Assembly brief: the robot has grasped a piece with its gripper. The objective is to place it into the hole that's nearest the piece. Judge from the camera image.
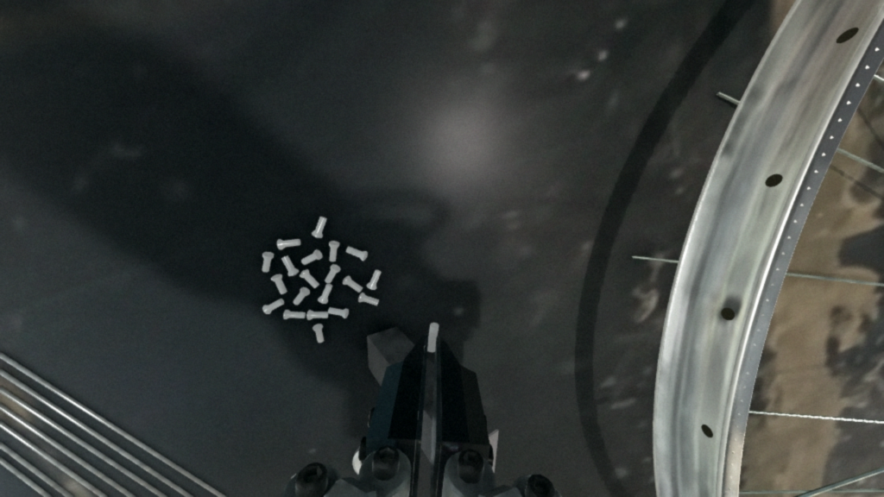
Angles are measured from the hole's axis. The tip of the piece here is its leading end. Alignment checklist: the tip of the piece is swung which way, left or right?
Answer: left
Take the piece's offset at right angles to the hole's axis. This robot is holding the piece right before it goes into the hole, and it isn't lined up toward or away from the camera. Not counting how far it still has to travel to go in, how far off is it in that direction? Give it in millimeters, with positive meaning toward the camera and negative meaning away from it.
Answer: +1.9 mm
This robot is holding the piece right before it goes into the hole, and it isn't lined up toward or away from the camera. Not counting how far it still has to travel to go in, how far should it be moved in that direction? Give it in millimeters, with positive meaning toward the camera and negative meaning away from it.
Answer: -1.9 mm
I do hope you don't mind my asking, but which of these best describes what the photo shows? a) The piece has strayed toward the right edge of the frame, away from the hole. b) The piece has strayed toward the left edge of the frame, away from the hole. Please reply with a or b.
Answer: b
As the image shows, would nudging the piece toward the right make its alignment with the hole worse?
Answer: No
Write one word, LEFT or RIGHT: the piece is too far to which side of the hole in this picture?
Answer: LEFT
